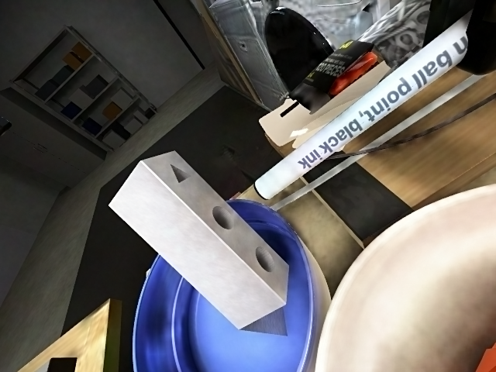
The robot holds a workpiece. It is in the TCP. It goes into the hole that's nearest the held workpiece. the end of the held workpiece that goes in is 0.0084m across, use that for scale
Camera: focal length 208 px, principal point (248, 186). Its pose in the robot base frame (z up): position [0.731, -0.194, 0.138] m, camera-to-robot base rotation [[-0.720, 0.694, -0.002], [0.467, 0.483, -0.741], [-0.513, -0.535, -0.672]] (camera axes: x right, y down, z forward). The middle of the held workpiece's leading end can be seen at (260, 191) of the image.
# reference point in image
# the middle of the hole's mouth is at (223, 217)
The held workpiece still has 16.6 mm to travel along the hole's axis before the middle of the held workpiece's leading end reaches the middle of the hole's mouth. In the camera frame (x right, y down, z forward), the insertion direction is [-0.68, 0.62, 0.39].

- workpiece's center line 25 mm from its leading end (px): (317, 148)
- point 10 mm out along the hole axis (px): (241, 202)
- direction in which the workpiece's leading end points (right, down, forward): [-0.71, 0.57, 0.41]
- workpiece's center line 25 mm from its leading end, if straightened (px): (314, 144)
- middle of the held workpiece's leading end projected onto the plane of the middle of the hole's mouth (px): (231, 216)
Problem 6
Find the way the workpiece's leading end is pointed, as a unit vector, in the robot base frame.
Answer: [0.91, -0.36, -0.21]
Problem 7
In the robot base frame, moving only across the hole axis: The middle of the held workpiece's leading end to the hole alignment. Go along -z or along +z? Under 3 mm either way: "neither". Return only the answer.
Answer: +z
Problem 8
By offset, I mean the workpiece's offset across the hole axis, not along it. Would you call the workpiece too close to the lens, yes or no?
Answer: No
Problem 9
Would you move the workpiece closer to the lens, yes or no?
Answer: Yes
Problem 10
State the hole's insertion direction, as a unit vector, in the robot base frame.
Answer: [0.92, -0.30, -0.25]
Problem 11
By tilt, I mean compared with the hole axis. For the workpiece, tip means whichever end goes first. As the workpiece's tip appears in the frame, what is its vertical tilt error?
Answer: Tip tilted up
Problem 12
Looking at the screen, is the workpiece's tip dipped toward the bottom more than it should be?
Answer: No
